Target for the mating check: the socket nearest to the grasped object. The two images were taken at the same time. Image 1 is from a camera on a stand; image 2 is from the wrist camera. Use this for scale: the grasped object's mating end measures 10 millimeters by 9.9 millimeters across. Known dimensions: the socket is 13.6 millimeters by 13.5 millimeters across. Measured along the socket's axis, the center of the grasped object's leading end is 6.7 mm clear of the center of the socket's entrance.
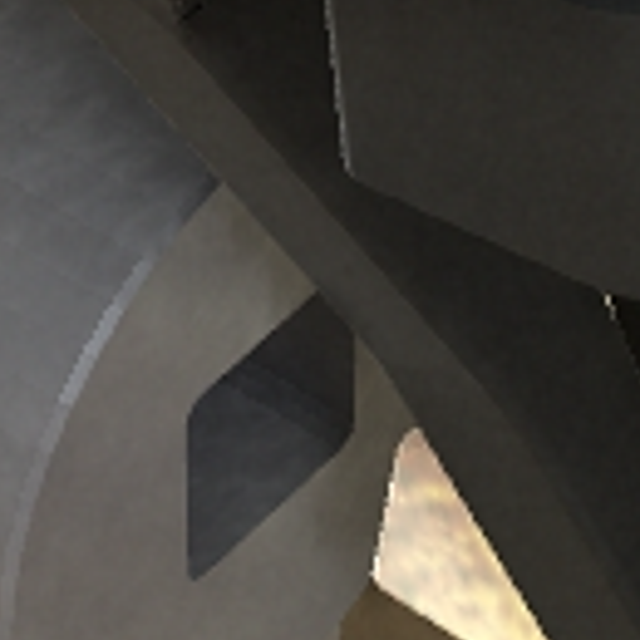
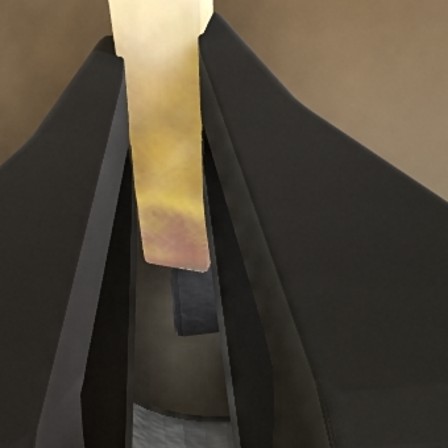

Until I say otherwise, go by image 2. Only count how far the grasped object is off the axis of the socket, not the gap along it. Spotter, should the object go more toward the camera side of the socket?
Yes
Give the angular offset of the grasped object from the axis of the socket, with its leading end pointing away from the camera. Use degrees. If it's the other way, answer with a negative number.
-1.1
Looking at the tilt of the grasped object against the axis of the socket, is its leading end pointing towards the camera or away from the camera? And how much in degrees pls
1.1 deg towards
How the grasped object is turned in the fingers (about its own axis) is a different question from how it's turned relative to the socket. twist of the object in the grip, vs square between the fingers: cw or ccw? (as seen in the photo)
cw
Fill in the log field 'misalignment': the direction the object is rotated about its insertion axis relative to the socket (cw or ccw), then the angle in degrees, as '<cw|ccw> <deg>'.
cw 13.1
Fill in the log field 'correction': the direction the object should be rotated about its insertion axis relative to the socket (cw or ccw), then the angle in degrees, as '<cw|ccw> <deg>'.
ccw 13.1
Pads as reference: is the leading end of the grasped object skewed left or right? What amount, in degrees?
1.0 deg right
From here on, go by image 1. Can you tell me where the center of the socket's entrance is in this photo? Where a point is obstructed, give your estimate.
(271, 423)
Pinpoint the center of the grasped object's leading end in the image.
(430, 475)
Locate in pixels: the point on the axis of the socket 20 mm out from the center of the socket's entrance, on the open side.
(583, 607)
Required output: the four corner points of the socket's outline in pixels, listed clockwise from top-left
(185, 404), (355, 256), (354, 441), (188, 589)
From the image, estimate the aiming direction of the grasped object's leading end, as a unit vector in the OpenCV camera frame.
[-0.75, -0.46, 0.47]
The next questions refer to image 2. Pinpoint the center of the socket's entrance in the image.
(219, 296)
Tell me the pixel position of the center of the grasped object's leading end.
(183, 249)
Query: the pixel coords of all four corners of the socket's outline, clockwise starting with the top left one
(169, 267), (260, 258), (274, 327), (175, 337)
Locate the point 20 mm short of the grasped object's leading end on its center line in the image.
(174, 130)
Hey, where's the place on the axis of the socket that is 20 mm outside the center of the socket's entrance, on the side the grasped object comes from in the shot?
(213, 185)
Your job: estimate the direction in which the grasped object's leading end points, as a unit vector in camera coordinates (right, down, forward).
[0.04, 0.84, 0.55]
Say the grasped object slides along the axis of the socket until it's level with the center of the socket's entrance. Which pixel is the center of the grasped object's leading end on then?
(185, 283)
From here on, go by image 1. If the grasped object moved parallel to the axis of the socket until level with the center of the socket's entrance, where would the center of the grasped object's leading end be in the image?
(327, 415)
